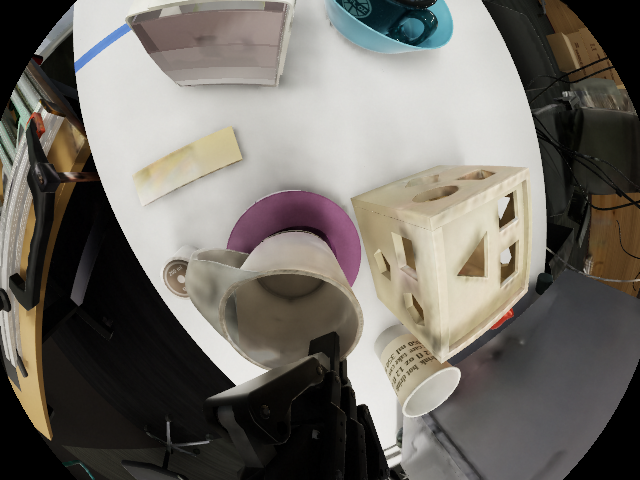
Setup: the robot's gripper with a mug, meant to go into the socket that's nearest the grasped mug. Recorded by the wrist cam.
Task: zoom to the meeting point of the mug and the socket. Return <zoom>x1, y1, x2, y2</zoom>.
<zoom>170, 160, 370, 360</zoom>
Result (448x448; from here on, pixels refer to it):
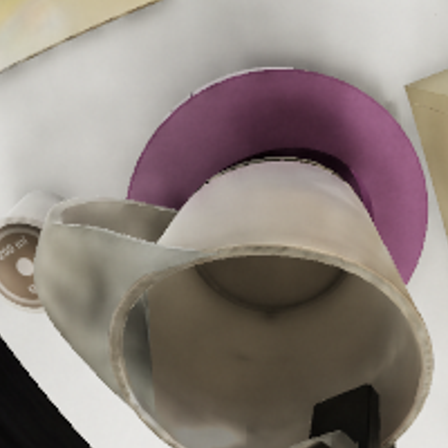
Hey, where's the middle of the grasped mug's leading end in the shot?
(271, 237)
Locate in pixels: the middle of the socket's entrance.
(282, 228)
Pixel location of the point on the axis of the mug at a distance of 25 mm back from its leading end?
(272, 259)
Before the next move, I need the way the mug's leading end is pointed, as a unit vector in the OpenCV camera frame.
[-0.12, -0.24, 0.96]
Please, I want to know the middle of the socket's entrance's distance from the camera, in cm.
24.3 cm
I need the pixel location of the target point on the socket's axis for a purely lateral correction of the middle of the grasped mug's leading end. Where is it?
(285, 236)
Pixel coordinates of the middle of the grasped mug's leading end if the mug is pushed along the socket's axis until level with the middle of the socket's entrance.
(268, 229)
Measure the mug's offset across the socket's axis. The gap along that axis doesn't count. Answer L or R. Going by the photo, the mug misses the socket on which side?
L
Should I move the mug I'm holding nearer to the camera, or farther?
I should move it farther.
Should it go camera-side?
No.
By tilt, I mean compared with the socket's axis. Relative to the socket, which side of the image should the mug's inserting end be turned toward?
Left
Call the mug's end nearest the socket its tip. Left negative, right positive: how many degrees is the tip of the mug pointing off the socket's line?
6.3°
